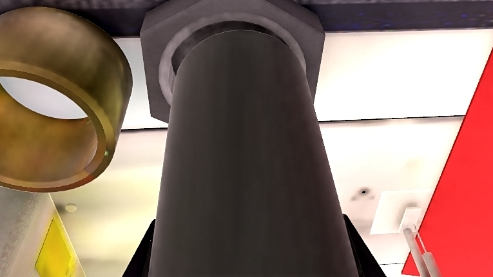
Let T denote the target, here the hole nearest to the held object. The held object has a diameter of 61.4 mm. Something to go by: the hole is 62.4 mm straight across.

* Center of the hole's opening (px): (233, 78)
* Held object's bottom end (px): (240, 88)
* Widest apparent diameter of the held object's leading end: 130 px
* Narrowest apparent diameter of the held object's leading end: 110 px
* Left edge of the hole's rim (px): (168, 82)
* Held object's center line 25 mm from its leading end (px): (242, 119)
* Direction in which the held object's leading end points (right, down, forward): [-0.06, -0.53, 0.85]
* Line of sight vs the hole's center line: 35°
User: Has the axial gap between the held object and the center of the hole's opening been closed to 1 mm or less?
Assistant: No
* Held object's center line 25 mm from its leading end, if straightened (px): (243, 123)
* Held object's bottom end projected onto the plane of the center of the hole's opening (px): (240, 79)
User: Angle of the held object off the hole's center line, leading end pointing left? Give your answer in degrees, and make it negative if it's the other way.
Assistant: 0
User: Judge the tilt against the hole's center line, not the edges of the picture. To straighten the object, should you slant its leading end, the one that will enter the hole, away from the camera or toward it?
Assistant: toward
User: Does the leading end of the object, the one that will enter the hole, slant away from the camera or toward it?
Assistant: away
